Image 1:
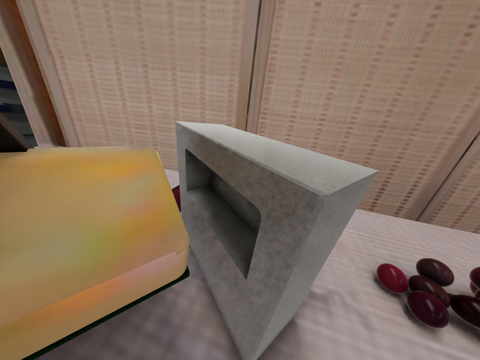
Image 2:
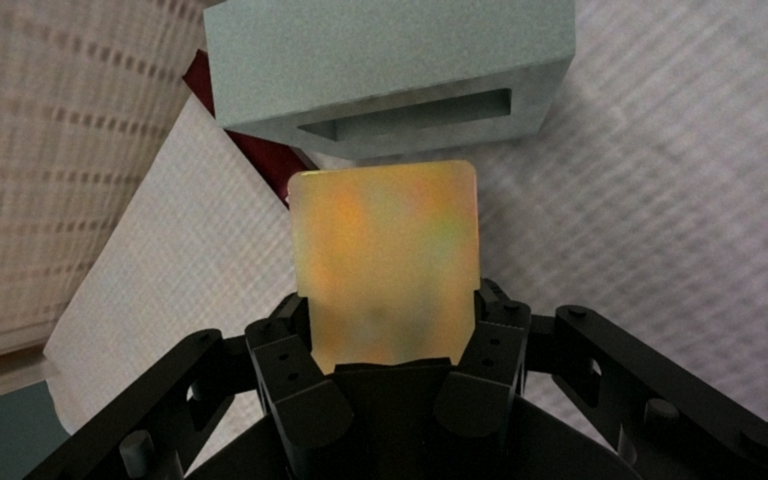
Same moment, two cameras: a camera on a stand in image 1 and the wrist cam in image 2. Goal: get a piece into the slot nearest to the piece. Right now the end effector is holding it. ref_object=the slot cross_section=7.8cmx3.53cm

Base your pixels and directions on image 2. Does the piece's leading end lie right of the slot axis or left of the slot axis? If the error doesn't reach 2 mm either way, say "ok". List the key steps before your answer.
Leading end at (381, 169), slot at (404, 120)
Gap along the axis ≈ 16.7 mm
Pushed straight in, it lands at (378, 128)
Its miss has a component of 25.9 px left
Scale that way ≈ 2.47 px/mm
Offset = 25.9 / 2.47 = 10.5 mm
Final answer: left

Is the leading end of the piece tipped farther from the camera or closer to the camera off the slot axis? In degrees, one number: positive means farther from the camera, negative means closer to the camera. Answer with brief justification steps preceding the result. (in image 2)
If it were straight, the piece would be seen about 83° from end-on
It's seen about 84° from end-on
Its tail end leans 84 - 83 = 1° farther from the camera, so its leading end points closer to the camera
Final answer: -1

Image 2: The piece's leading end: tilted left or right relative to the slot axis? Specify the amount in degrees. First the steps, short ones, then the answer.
Leading end at (381, 169)
50 mm back along its center line: (389, 284)
If it were straight, that would be at (389, 284)
The difference has a component of 0.7 px left
At about 2.27 px/mm, that's 0.7 / 2.27 = 0.3 mm
Its tail end leans asin(0.3 / 50) = 0° that way
Final answer: 0°

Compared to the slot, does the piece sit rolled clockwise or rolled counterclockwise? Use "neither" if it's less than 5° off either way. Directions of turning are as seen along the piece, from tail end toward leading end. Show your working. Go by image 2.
Across its leading end, its midline runs from (297, 175) to (469, 162)
Matched to the slot, that would run from (307, 176) to (470, 159)
So it's rolled about 16° clockwise
Final answer: clockwise

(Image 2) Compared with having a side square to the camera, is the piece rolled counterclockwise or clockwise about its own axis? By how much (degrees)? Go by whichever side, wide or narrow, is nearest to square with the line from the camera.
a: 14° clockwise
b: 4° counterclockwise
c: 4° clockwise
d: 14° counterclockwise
b

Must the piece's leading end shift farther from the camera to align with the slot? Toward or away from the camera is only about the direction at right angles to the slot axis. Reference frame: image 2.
no

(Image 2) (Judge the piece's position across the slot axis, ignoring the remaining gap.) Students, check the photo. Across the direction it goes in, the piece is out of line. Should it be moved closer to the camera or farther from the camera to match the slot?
Closer
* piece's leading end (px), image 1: (170, 200)
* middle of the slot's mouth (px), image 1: (208, 197)
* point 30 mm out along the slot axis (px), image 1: (143, 213)
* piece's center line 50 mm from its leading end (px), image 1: (24, 234)
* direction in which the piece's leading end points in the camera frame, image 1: [0.81, -0.16, 0.56]
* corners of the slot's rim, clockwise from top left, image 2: (292, 126), (512, 86), (510, 115), (336, 142)
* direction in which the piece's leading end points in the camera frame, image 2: [-0.07, -0.99, -0.11]
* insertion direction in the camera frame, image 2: [-0.07, -0.99, -0.10]
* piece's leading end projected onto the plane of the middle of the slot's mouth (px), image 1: (199, 194)

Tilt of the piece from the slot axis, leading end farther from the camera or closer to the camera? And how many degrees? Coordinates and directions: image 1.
closer, 1°

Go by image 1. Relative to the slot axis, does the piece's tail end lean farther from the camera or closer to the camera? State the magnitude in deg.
farther, 1°
